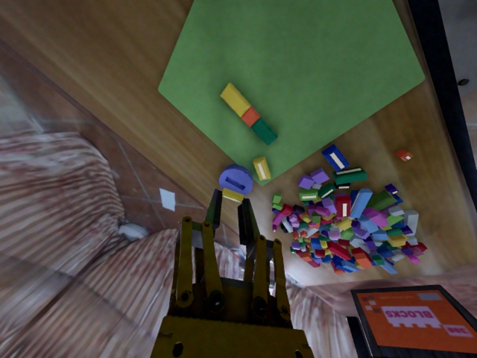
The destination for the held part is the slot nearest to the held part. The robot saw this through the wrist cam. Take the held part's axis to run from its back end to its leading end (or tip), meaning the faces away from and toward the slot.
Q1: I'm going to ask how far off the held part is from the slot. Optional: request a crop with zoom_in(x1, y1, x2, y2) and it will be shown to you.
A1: zoom_in(190, 150, 290, 250)
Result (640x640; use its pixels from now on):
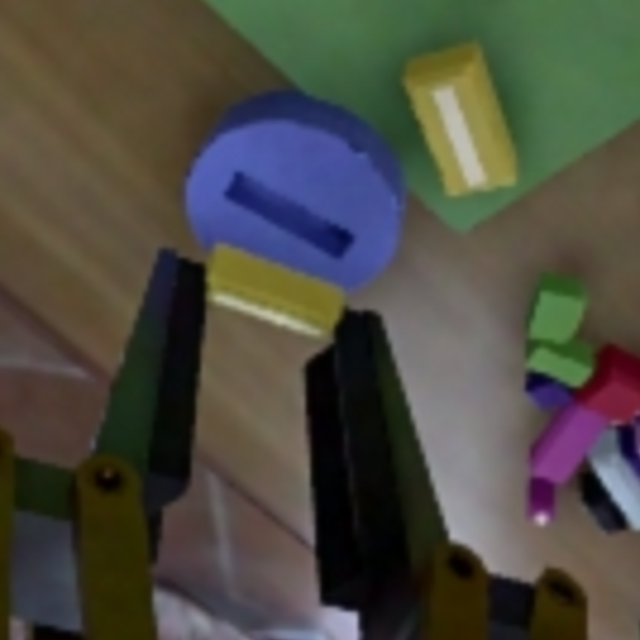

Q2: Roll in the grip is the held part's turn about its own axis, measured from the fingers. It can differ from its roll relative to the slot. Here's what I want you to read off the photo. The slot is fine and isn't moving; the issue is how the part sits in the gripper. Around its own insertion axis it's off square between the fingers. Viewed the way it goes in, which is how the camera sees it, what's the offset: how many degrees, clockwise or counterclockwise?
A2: 4 degrees clockwise

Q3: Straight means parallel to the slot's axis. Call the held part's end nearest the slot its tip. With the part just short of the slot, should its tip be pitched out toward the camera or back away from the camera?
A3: Back away from the camera

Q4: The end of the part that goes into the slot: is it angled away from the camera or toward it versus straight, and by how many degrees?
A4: Toward the camera, 7°

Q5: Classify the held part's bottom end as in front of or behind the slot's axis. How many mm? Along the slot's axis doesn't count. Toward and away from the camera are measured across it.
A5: 5.2 mm behind

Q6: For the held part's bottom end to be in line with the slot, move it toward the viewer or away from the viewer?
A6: Toward

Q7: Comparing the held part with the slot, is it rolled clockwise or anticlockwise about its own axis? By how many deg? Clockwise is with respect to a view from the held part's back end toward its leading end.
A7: 1 degree anticlockwise

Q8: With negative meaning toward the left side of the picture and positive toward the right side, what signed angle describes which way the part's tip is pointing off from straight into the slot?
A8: -9°

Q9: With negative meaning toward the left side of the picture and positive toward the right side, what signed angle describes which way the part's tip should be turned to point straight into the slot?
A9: +9°
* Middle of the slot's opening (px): (289, 216)
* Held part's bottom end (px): (274, 274)
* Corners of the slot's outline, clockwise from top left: (237, 171), (357, 237), (339, 260), (222, 196)
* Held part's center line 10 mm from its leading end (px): (269, 308)
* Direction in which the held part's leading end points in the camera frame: [0.08, -0.70, 0.71]
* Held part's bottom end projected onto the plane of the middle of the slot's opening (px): (289, 233)
